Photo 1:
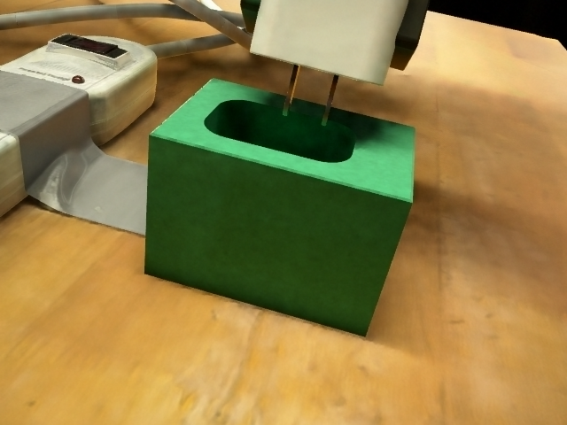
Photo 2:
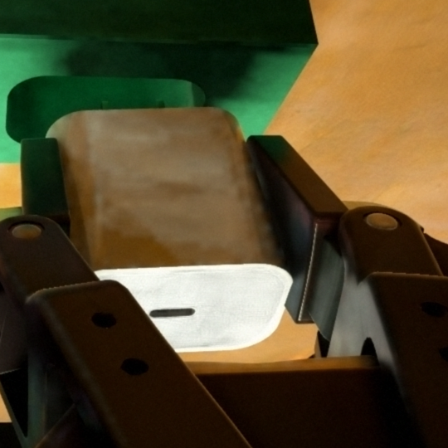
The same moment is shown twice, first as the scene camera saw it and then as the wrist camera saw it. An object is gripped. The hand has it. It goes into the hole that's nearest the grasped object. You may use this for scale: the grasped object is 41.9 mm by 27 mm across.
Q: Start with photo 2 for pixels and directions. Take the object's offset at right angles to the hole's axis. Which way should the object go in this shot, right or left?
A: It should go left.
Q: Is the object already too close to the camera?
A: Yes
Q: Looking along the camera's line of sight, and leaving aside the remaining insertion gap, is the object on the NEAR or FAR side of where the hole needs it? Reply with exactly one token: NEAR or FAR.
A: NEAR
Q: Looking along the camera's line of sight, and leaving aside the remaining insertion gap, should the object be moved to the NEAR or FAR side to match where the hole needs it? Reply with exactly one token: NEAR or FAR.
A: FAR
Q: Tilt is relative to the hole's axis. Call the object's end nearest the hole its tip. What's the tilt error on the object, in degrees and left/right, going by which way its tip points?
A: 4.2° left
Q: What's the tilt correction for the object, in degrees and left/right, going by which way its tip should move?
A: 4.2° right
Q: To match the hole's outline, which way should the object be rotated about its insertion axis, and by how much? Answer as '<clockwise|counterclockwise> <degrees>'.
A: clockwise 3.0
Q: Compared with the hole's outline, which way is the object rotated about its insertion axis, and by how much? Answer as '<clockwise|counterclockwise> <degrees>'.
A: counterclockwise 3.0
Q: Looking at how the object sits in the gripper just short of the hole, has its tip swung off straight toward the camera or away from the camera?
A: Its tip has swung 16.2° away from the camera.
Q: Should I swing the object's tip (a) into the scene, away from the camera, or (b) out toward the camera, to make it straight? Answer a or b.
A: b
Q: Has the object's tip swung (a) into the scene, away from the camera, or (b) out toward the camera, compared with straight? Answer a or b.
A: a
